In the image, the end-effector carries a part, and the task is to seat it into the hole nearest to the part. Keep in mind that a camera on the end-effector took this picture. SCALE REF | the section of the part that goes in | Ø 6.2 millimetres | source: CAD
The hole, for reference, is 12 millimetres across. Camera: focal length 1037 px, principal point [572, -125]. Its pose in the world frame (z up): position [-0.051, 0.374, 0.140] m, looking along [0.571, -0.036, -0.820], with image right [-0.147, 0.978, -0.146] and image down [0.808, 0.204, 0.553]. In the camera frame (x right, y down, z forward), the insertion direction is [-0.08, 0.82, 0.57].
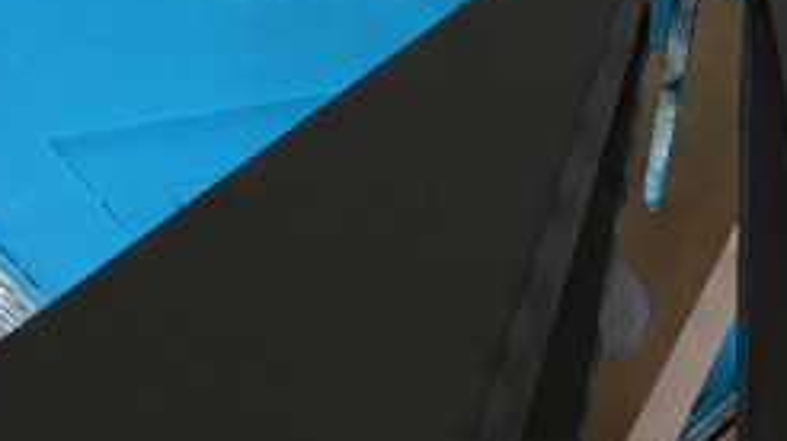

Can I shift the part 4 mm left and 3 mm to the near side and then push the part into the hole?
Yes. It's already straight, so go ahead.
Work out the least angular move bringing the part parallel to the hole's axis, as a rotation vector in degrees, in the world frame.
[0, 1, -1]
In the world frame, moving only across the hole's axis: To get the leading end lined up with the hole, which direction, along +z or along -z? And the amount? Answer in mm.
3 mm +z
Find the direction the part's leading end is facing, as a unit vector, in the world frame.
[1.00, 0.08, 0.02]
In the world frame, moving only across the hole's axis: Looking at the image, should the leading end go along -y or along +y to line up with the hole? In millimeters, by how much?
4 mm -y
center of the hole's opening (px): [597, 304]
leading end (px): [650, 208]
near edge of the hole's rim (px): [588, 352]
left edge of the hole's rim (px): [547, 293]
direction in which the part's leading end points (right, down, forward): [-0.07, 0.83, 0.55]
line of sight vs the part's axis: 39 degrees
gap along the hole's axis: 15 mm
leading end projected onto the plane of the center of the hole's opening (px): [634, 290]
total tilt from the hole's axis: 1 degree
